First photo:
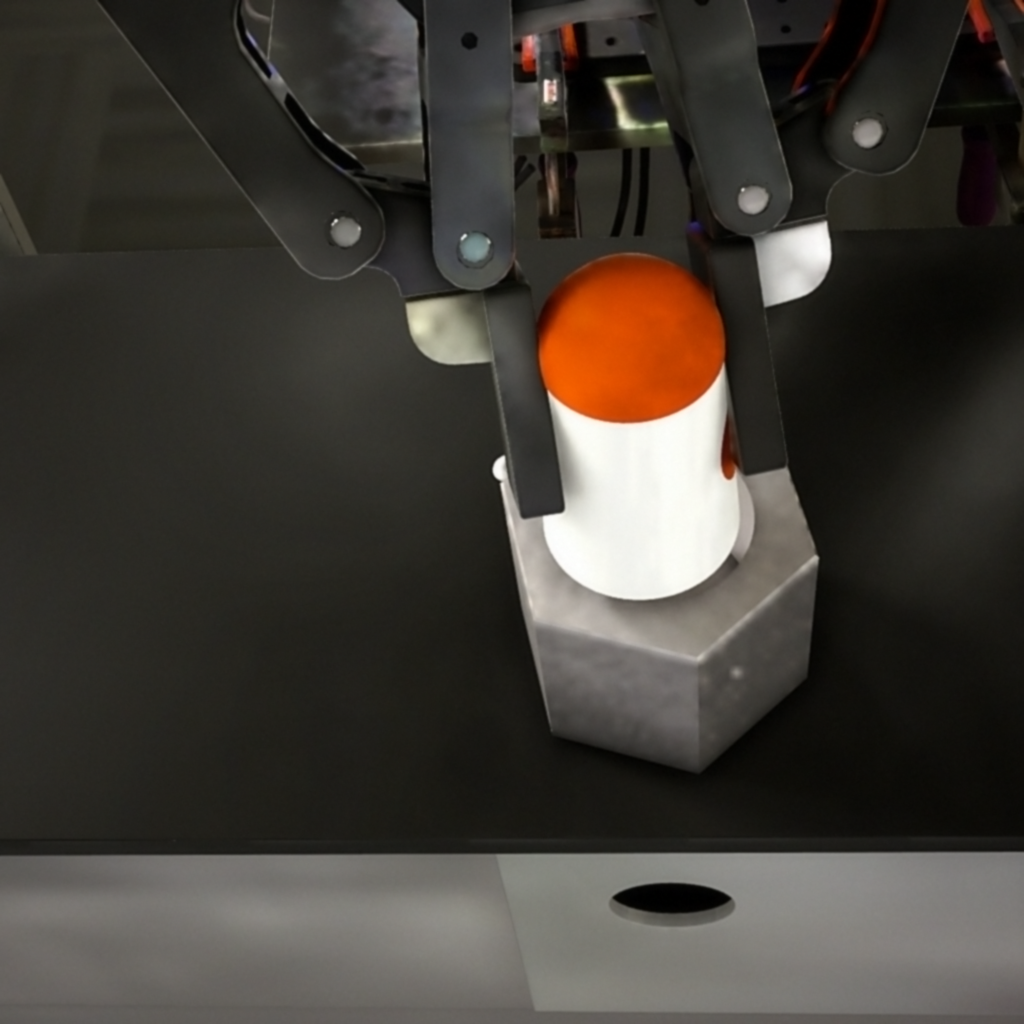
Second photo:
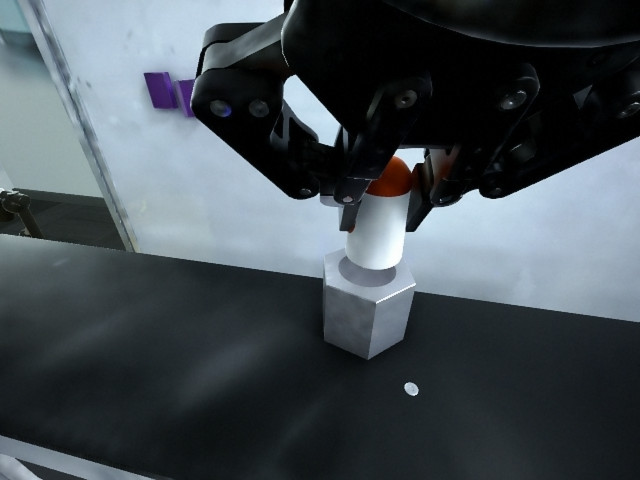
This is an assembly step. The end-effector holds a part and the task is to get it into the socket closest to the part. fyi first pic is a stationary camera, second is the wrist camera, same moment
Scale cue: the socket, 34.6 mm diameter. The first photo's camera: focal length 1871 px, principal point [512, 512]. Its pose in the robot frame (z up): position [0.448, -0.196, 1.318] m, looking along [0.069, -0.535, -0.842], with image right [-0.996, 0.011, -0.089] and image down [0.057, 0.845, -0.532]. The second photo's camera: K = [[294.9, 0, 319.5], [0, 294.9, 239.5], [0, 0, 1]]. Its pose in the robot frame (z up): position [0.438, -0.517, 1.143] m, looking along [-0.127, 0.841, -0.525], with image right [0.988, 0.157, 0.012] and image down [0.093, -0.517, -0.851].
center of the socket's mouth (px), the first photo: [656, 517]

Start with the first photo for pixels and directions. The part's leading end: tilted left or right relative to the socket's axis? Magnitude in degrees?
right, 0.4°
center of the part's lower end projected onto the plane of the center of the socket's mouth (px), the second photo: [371, 263]
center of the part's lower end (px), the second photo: [372, 251]
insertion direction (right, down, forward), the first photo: [0.09, 0.53, 0.84]
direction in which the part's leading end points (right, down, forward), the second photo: [-0.01, 0.81, 0.59]

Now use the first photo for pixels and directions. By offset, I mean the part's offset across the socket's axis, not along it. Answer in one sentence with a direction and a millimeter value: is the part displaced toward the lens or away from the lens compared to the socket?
It is displaced 5.7 mm toward the lens.

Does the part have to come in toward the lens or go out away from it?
out

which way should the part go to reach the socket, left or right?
right

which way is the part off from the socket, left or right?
left
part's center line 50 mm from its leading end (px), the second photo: [384, 173]

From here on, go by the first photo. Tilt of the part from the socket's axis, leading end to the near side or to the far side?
near side
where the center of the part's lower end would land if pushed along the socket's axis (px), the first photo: [642, 546]
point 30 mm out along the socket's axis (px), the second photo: [372, 224]
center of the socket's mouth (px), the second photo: [367, 268]
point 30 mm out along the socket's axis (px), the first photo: [651, 421]
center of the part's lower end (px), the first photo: [641, 521]

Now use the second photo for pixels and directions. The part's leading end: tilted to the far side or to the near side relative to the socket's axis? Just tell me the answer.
far side
